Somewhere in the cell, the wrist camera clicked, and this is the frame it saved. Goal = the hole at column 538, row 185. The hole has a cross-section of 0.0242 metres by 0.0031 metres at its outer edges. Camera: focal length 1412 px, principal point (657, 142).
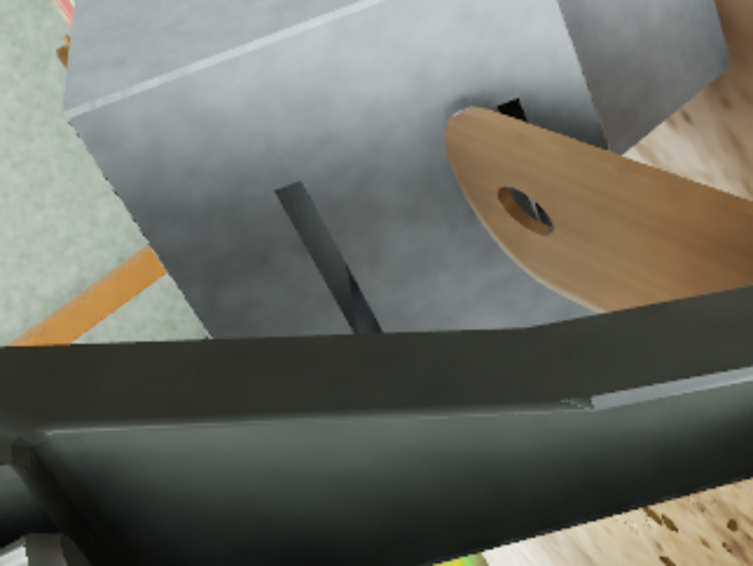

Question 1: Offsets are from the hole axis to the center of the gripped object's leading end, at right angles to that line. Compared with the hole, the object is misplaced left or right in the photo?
Left
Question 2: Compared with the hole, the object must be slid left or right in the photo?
Right
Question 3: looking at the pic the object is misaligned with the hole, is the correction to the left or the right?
to the right
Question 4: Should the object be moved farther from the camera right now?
Yes
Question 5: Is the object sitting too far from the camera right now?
No
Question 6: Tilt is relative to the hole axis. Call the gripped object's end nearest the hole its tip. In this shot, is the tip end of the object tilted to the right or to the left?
It's tilted to the left.
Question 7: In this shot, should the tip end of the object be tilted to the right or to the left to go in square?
It should be tilted to the right.
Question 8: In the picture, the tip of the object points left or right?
left
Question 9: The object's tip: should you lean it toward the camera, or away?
toward
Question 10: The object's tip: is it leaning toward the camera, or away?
away
